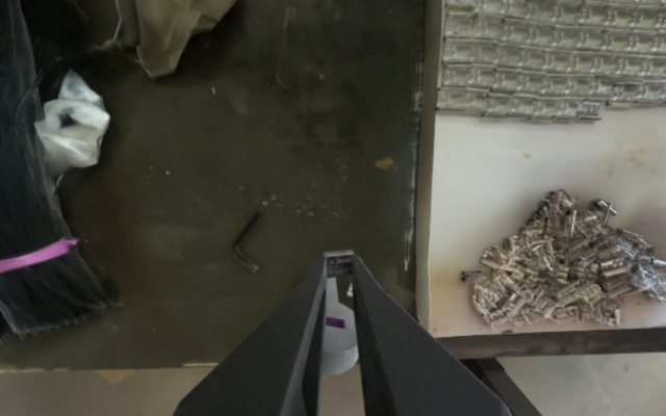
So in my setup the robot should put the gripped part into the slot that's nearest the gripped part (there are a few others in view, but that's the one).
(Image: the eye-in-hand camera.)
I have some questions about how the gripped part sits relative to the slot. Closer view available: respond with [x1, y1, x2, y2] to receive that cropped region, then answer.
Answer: [270, 240, 380, 350]
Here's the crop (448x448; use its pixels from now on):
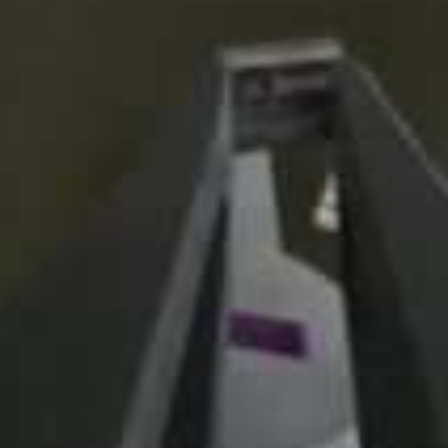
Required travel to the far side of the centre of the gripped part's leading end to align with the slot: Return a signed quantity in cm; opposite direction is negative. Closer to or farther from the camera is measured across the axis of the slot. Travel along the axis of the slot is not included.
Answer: 0.04
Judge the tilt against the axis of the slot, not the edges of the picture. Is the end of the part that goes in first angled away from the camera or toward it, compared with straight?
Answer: away
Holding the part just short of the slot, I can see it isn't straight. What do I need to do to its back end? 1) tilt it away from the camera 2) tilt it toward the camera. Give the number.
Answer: 1
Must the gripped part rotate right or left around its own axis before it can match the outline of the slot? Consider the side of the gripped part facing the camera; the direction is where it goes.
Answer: left
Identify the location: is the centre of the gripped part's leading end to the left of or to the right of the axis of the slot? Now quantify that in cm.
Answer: 0.00 cm
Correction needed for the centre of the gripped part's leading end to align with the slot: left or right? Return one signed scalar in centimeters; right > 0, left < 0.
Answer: 0.00
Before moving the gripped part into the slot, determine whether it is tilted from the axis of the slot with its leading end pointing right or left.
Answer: right
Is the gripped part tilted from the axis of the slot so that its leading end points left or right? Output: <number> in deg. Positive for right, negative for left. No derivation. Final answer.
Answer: 13
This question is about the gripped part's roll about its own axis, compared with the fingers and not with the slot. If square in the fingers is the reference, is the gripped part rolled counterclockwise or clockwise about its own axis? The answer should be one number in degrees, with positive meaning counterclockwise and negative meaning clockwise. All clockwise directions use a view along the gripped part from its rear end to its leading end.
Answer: 11
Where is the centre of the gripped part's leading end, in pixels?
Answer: (282, 143)
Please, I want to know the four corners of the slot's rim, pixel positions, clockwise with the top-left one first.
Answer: (177, 301), (301, 324), (304, 358), (173, 334)
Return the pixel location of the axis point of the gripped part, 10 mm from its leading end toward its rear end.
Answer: (280, 71)
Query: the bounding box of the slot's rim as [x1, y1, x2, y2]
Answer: [173, 301, 304, 358]
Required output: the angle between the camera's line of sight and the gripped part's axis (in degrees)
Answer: 60
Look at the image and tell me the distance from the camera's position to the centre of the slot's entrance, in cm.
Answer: 13.2 cm
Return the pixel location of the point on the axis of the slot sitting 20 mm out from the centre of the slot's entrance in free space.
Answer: (270, 197)
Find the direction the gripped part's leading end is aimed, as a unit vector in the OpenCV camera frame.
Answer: [0.04, 0.98, 0.22]
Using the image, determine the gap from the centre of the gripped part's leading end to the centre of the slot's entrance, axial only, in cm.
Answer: 2.81
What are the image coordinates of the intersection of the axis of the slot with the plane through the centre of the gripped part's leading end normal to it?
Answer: (283, 141)
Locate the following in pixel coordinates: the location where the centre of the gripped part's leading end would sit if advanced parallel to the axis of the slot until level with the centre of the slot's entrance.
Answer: (238, 331)
